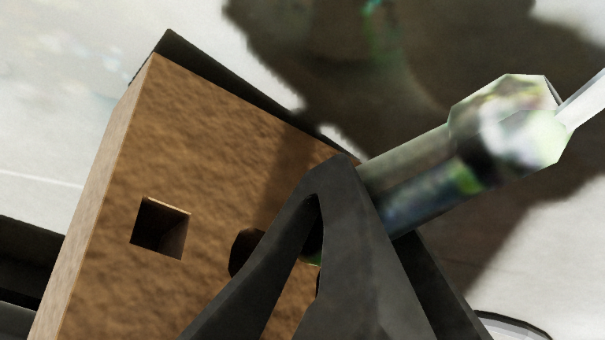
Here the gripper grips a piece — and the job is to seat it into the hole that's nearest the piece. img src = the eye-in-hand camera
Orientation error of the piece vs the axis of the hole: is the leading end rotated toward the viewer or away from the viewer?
Toward
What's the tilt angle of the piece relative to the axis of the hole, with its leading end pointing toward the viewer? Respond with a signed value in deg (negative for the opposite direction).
10
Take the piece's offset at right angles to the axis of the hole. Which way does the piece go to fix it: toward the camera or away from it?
Toward the camera, 2 mm.
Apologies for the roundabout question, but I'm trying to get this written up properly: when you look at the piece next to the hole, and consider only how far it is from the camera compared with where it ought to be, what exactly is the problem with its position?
It's too far from the camera
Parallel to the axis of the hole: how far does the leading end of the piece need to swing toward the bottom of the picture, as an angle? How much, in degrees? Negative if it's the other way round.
-1
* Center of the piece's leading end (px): (302, 242)
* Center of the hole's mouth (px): (260, 263)
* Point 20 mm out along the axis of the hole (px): (297, 242)
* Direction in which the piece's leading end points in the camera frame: [-0.69, 0.48, 0.54]
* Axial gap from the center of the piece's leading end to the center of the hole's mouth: 2.0 cm
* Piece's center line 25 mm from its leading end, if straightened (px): (360, 210)
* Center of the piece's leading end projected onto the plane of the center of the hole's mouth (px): (264, 262)
